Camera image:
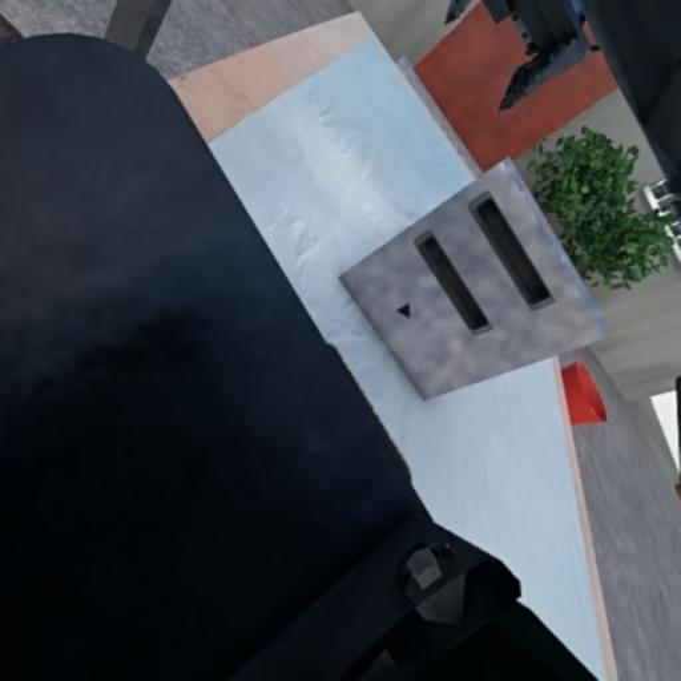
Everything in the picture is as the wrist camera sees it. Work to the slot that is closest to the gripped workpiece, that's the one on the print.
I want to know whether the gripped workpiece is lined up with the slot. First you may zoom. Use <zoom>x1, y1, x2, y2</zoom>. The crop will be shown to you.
<zoom>210, 160, 570, 520</zoom>
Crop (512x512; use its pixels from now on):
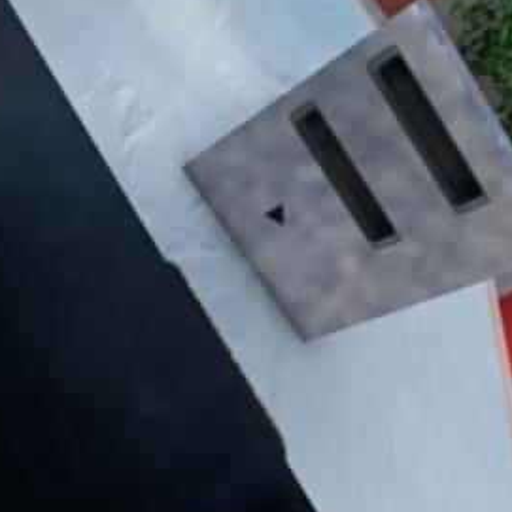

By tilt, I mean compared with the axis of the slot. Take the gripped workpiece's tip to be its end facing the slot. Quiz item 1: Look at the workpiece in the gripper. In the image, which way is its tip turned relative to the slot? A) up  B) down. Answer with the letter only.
B

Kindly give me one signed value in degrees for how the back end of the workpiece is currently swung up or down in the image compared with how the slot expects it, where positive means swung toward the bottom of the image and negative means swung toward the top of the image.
-11°

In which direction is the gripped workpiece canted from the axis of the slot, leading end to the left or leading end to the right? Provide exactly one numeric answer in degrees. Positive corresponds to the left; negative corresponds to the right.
3

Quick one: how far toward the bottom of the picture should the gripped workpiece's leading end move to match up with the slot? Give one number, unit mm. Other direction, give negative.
0.2
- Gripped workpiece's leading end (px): (222, 355)
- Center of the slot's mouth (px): (344, 178)
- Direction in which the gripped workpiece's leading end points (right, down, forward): [0.40, -0.30, 0.87]
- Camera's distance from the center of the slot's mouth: 32.7 cm

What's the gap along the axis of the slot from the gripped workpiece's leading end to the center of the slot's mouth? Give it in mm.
Unclear at this size: about 141 to 175 mm. A closer look would settle it.
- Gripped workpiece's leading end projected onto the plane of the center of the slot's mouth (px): (341, 177)
